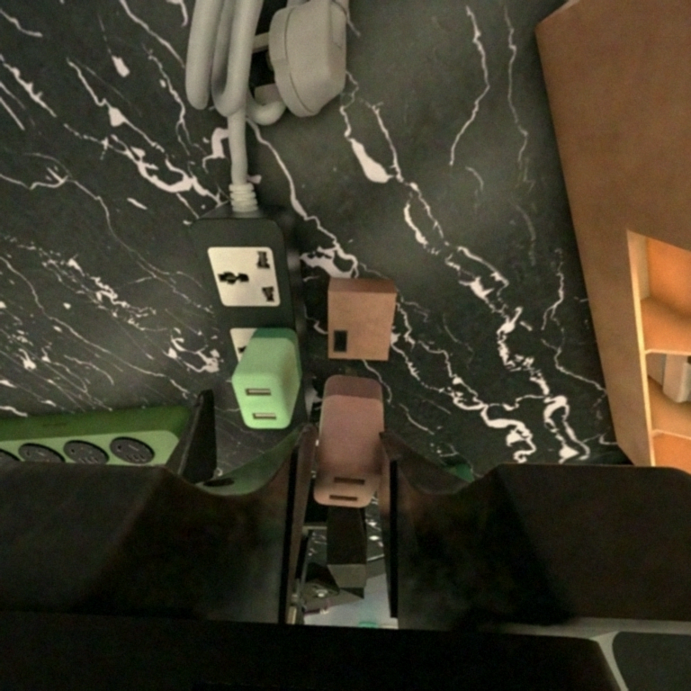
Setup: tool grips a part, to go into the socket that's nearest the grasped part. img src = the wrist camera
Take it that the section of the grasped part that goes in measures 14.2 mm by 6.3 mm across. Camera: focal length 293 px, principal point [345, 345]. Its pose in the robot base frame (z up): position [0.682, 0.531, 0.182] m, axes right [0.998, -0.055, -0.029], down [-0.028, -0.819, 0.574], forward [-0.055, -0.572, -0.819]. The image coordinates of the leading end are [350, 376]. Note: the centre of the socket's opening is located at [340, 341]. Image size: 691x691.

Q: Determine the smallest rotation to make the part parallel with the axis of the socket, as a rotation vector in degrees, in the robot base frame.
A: [-8, 1, 0]
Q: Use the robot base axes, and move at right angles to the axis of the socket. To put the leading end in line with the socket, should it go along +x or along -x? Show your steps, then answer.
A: Move right ≈ -7.0 mm, along [1.00, -0.10, 0.00]
Move farther from the camera ≈ 0.5 mm, along [-0.10, -1.00, 0.00]
x: -7.0 × 1.0 + 0.5 × -0.1 = -7.0 mm
So: -x
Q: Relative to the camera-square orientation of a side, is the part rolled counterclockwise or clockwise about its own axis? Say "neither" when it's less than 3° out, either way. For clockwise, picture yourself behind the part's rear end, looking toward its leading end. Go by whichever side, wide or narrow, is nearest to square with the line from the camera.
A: Clockwise
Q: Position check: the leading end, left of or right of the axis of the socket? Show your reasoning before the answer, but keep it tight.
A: Leading end at [350, 376], socket at [340, 341]
Gap along the axis ≈ 35.1 mm
Pushed straight in, it lands at [350, 341]
Its miss has a component of 10.6 px right
Scale that way ≈ 1.52 px/mm
Offset = 10.6 / 1.52 = 7.0 mm
So: Right
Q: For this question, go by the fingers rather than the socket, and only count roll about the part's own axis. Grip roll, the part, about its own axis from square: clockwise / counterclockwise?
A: Clockwise
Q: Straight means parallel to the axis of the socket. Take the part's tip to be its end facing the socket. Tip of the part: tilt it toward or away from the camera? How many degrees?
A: Away, 8°
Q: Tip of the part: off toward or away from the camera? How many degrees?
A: Toward, 8°
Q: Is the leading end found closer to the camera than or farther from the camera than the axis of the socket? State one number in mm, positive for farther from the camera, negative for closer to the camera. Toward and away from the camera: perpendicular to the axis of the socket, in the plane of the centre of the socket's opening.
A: -0.5
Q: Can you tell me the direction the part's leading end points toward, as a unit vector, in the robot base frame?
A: [0.01, 0.13, -0.99]
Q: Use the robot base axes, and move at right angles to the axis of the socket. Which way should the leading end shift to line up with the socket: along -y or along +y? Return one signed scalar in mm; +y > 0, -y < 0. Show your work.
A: Move right ≈ -7.0 mm, along [1.00, -0.10, 0.00]
Move farther from the camera ≈ 0.5 mm, along [-0.10, -1.00, 0.00]
y: -7.0 × -0.1 + 0.5 × -1.0 = 0.2 mm
So: 0.2
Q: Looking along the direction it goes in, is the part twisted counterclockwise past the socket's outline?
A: No.
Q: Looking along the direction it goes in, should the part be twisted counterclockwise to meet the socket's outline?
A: Yes.
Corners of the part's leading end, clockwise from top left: [346, 367], [357, 368], [353, 385], [342, 384]
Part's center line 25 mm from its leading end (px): [348, 414]
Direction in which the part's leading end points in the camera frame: [0.03, -0.68, 0.73]
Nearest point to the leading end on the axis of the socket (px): [337, 376]
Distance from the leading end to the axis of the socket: 7.0 mm
